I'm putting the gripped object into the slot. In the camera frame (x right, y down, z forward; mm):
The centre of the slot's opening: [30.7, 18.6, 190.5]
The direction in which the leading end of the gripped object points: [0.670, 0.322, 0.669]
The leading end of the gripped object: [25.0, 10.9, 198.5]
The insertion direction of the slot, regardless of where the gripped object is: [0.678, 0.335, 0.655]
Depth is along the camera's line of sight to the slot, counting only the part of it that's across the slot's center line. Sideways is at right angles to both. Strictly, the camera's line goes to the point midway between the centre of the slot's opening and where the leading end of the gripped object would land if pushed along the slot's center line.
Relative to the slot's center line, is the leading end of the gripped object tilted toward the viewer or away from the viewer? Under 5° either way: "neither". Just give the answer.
neither
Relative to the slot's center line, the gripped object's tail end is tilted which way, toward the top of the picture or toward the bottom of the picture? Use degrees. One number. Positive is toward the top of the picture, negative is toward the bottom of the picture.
-0.5
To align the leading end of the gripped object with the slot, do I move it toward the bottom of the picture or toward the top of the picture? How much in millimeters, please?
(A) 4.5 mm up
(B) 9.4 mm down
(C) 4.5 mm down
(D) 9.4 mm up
C
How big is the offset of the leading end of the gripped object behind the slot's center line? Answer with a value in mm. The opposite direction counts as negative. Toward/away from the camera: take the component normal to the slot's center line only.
11.7
